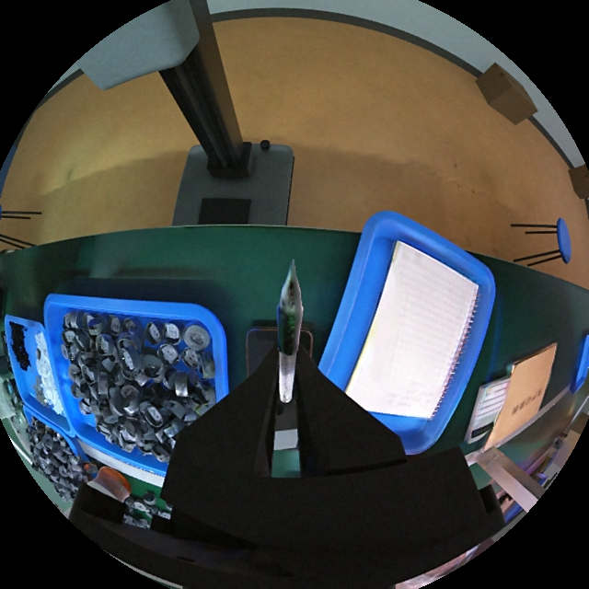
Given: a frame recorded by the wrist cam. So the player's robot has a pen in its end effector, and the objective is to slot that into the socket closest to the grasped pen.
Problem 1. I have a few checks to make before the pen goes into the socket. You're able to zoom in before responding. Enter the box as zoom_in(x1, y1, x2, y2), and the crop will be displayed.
zoom_in(240, 340, 340, 440)
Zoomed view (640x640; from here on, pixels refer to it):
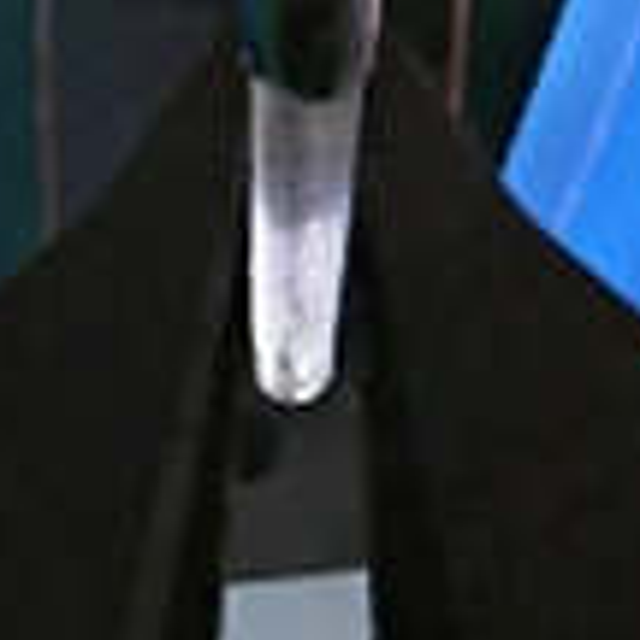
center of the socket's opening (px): (240, 446)
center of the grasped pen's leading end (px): (292, 370)
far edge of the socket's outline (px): (241, 409)
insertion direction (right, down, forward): [-0.06, 0.82, 0.57]
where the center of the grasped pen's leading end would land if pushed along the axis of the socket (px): (290, 410)
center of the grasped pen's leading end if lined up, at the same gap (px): (240, 408)

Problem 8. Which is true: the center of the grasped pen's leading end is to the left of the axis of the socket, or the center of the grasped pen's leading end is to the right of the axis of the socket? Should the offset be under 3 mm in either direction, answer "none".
right

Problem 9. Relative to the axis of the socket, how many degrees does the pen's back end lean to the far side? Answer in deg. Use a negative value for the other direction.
-11

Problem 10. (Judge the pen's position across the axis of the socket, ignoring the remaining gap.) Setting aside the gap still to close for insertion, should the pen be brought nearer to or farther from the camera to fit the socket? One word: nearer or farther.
nearer
